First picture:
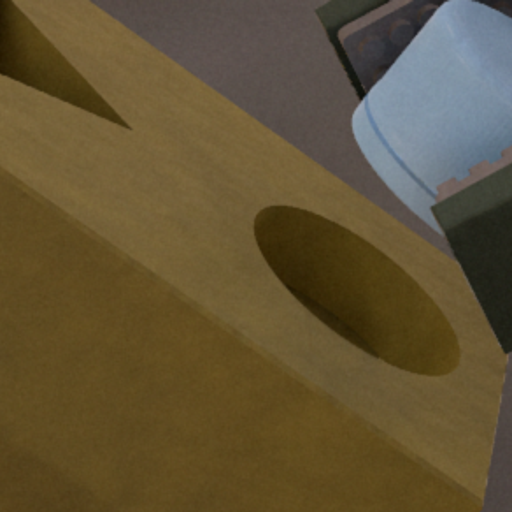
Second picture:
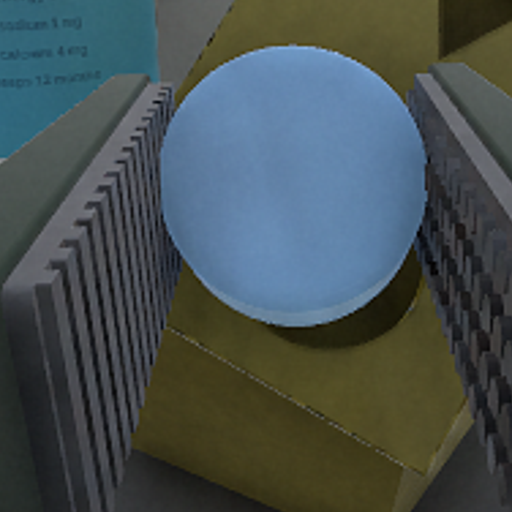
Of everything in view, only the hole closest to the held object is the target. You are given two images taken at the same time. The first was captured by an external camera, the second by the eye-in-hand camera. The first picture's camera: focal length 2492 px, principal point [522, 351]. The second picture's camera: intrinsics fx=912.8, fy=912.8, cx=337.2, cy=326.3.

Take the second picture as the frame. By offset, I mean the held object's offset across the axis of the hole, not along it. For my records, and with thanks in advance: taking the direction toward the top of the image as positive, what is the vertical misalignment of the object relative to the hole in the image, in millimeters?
+1.3 mm
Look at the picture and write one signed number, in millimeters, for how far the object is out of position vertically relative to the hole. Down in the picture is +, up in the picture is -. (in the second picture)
-1.3 mm
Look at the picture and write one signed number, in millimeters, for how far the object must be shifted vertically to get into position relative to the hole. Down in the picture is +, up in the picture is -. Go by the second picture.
+1.3 mm
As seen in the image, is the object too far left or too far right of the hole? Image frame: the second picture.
Too far left
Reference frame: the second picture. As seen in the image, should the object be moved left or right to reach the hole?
Right
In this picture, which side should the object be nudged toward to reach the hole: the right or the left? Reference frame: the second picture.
It should be nudged toward the right.
